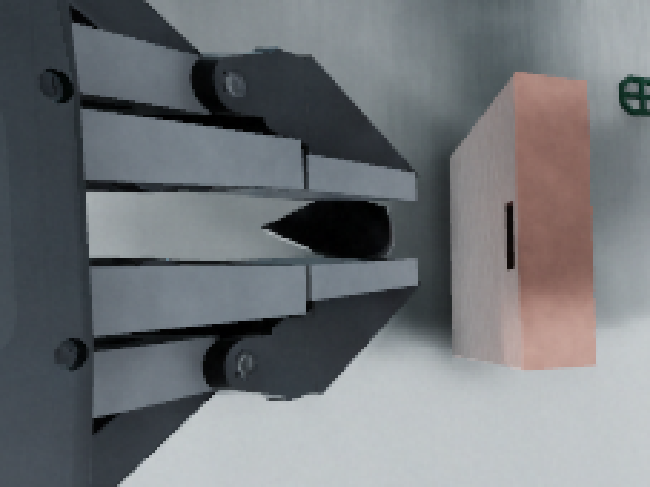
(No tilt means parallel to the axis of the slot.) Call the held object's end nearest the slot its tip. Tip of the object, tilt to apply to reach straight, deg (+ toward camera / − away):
-14°
